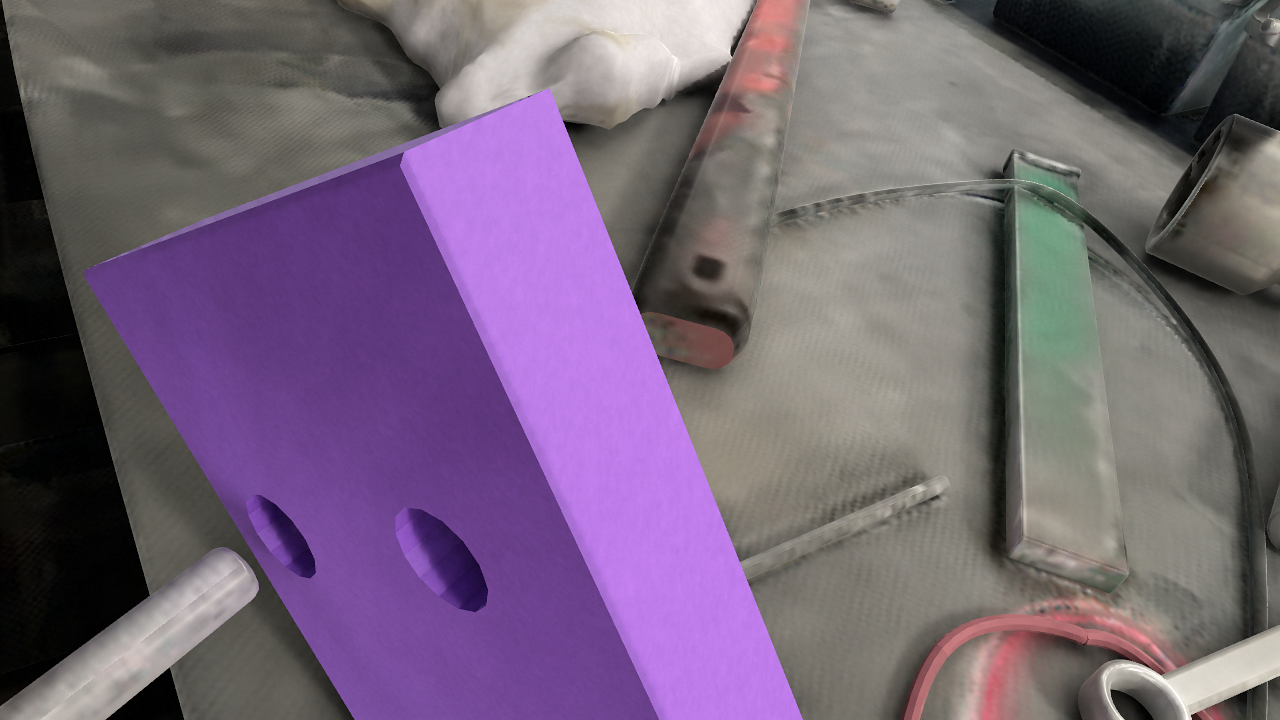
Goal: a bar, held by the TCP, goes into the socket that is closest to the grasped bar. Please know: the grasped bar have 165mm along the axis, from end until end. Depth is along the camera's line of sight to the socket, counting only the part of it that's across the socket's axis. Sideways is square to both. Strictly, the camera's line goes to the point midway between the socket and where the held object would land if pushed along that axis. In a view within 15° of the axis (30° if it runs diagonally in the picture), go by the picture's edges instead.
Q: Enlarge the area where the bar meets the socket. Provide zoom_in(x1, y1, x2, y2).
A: zoom_in(0, 270, 440, 710)
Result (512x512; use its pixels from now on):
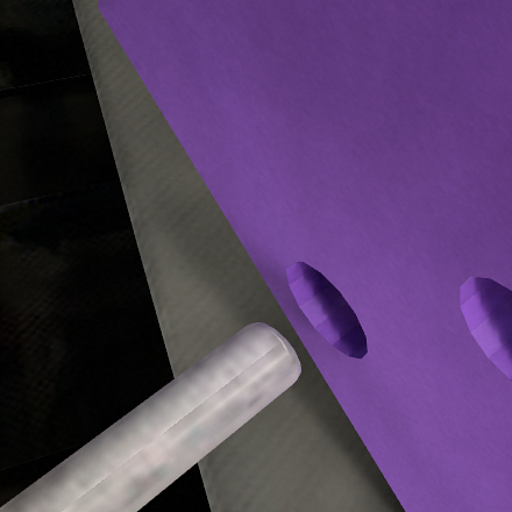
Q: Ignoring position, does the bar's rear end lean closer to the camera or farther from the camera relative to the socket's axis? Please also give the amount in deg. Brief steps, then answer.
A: If it were straight, the bar would be seen about 74° from end-on
It's seen about 69° from end-on
Its rear end leans 74 - 69 = 5° closer to the camera, so its leading end points farther from the camera
Answer: 5° closer
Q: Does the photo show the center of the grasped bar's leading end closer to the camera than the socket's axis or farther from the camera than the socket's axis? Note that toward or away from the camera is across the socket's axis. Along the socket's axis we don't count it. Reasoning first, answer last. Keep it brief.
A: Leading end at x=280, y=347, socket at x=326, y=310
Gap along the axis ≈ 6.0 mm
Pushed straight in, it lands at x=320, y=317
Its miss has a component of 9.0 px farther from the camera
Scale that way ≈ 2.78 px/mm
Offset = 9.0 / 2.78 = 3.2 mm
Answer: farther
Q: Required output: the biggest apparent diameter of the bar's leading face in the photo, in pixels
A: 73
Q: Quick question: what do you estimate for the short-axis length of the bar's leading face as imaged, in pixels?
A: 29
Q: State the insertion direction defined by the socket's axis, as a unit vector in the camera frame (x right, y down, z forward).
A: [0.57, -0.48, 0.67]
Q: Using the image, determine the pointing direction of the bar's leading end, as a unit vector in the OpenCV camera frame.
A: [0.51, -0.46, 0.73]
